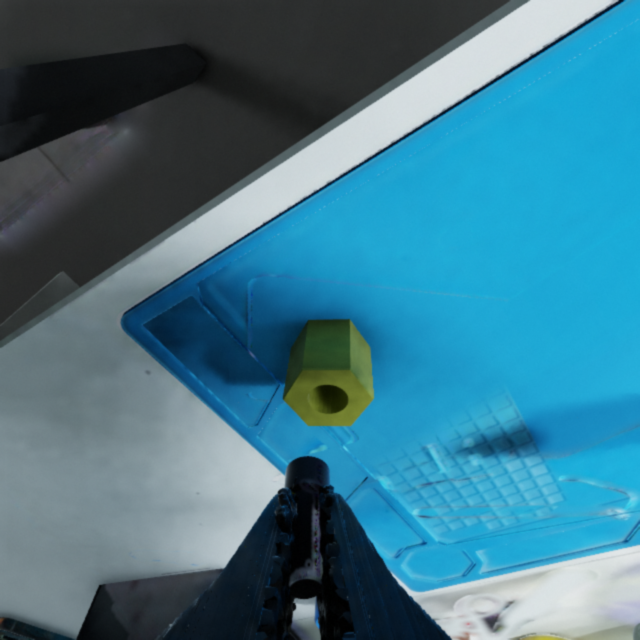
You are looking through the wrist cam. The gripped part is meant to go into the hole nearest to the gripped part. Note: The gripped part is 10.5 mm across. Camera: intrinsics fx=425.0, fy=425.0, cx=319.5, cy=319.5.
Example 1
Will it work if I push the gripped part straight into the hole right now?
No. Swing the gripped part's tail end 3° to the left and 10° further from the camera, pivoting on its leading end. Move the gripped part 0.4 cm to the right and 0.4 cm further from the camera. Then push it straight in.
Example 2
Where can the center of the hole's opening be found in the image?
(327, 399)
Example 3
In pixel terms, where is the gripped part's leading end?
(307, 472)
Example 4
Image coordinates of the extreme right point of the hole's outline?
(348, 401)
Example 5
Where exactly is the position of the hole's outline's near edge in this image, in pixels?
(329, 384)
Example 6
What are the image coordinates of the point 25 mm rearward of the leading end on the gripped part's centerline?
(306, 574)
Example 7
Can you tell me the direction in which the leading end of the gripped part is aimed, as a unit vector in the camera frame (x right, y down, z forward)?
[-0.02, -0.42, 0.91]
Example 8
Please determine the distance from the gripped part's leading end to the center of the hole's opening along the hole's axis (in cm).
2.8 cm
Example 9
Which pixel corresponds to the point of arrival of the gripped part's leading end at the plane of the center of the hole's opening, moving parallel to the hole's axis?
(314, 389)
